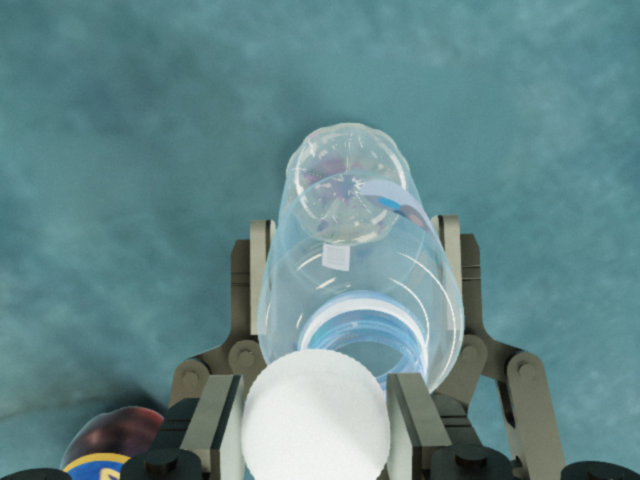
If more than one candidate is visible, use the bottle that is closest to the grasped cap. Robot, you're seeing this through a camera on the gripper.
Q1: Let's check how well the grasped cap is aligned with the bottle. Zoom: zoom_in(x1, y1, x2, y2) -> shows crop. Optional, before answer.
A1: zoom_in(200, 150, 530, 480)
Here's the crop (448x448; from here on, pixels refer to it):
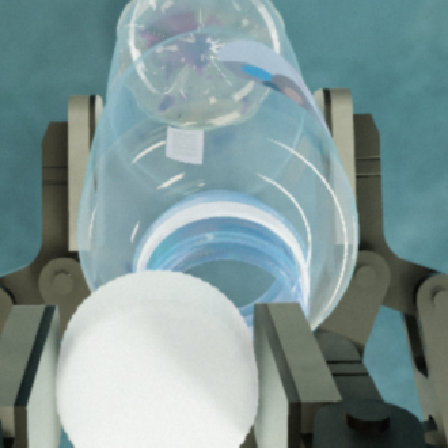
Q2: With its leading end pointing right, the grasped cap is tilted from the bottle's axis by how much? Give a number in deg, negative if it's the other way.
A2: -1.2
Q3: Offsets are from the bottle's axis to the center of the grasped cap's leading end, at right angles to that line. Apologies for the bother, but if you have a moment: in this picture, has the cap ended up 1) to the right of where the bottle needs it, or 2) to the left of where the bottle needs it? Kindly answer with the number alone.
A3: 2
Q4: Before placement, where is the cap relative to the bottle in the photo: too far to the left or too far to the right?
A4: It's too far to the left.
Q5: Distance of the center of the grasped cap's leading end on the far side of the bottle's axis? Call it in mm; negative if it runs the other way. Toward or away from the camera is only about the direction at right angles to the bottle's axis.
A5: 1.4
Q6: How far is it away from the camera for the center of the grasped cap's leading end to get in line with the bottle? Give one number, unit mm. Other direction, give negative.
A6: -1.4
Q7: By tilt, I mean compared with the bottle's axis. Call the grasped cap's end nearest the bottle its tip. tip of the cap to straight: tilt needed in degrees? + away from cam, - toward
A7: -7.8°
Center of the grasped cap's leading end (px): (157, 361)
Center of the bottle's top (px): (225, 323)
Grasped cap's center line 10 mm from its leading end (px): (157, 390)
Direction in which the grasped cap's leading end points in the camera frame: [0.00, -0.21, 0.98]
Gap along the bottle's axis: 8.8 mm
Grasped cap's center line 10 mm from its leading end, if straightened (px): (156, 398)
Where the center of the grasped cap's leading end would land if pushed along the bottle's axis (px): (158, 332)
